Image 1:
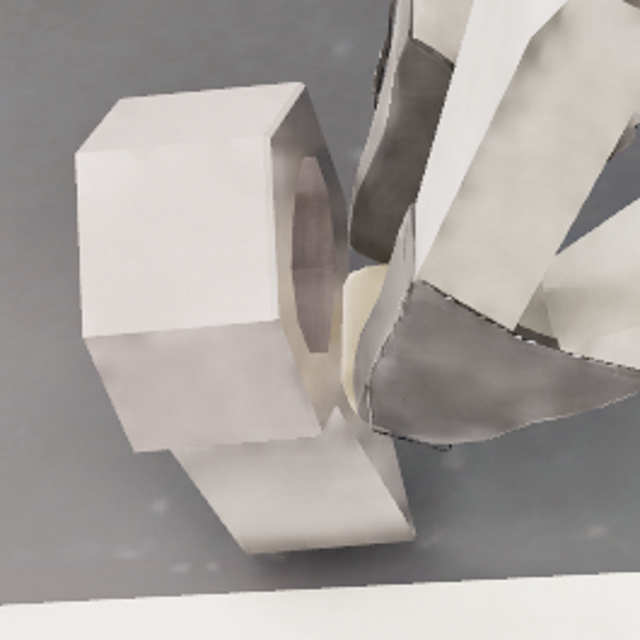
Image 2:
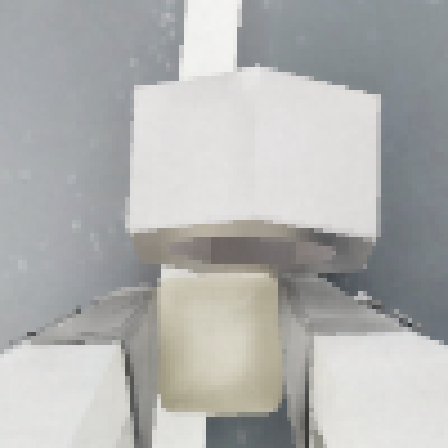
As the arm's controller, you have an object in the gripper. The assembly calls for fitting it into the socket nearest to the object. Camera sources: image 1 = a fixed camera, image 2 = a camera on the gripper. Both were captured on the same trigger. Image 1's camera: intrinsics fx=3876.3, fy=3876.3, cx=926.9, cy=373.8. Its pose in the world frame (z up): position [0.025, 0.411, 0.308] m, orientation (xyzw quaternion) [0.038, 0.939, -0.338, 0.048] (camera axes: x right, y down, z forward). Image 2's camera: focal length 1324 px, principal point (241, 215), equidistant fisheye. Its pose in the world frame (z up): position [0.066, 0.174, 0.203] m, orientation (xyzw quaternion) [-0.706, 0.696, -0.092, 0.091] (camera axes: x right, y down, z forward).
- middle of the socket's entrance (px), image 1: (314, 257)
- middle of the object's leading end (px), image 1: (346, 344)
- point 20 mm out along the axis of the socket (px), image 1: (528, 238)
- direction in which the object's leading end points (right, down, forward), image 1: [-0.99, 0.13, 0.03]
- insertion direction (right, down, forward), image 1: [-0.99, 0.09, 0.08]
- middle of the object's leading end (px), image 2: (218, 277)
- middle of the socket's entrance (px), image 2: (252, 252)
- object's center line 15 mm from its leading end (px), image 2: (221, 395)
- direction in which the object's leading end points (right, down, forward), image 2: [-0.03, -0.97, 0.25]
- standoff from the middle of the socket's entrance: 0.002 m
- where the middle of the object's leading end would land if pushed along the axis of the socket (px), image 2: (218, 265)
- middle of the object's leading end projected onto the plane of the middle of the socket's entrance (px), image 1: (330, 346)
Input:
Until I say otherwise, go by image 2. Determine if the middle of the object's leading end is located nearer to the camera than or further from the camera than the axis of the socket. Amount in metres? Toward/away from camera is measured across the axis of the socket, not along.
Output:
further, 0.008 m
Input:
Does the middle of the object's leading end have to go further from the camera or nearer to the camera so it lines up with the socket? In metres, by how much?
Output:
nearer, 0.008 m
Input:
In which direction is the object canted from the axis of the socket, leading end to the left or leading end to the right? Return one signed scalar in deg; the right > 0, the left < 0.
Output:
-4
